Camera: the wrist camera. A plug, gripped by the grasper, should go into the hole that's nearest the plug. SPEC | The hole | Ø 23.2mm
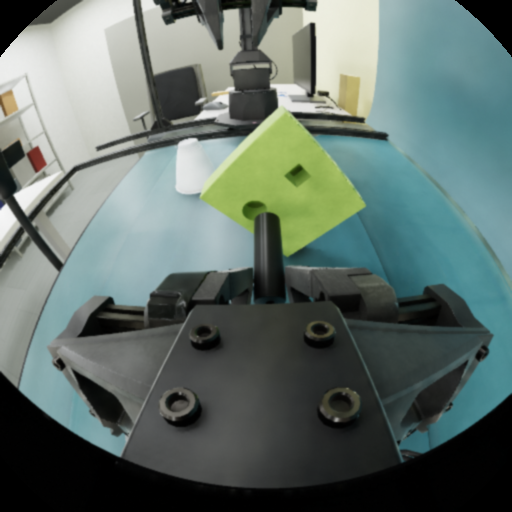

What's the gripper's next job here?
Swing the plug's tail end 8° toward the camera, pivoting on its leading end. Shift the plug 10.2 mm left and 3.0 mm away from the camera. Then guide it straight in.
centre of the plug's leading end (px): (267, 220)
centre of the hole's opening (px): (255, 211)
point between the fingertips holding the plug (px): (268, 270)
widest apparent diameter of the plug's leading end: 26 px
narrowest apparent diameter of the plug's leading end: 17 px
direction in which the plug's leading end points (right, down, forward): [0.00, -0.84, 0.55]
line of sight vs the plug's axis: 48°
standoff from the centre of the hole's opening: 17.8 mm
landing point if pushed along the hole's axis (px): (266, 208)
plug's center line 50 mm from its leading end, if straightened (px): (269, 268)
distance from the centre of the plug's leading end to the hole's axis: 10.6 mm
